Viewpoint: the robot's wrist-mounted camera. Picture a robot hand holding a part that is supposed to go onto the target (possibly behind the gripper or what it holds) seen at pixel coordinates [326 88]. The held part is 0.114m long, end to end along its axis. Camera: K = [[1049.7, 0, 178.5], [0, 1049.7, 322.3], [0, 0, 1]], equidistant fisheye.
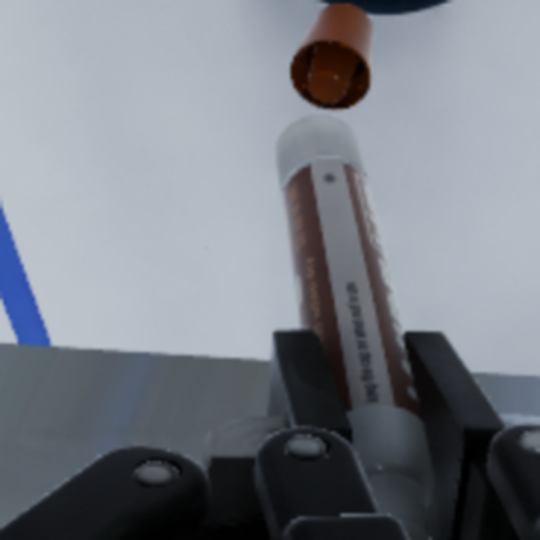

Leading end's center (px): (317, 150)
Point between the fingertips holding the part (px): (353, 388)
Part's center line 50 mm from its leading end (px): (347, 308)
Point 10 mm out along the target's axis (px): (319, 112)
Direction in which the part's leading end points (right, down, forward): [0.00, -0.67, 0.74]
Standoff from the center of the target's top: 20.0 mm
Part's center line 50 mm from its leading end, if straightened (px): (270, 313)
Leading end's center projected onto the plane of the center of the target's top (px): (331, 100)

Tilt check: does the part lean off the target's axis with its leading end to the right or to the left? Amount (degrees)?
Left, 14 degrees

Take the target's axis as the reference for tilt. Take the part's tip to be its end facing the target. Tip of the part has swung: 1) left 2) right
1

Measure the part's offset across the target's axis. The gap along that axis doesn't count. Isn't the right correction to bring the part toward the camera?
Yes

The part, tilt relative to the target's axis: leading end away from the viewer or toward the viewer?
Away

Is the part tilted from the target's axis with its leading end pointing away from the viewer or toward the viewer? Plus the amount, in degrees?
Away, 6 degrees
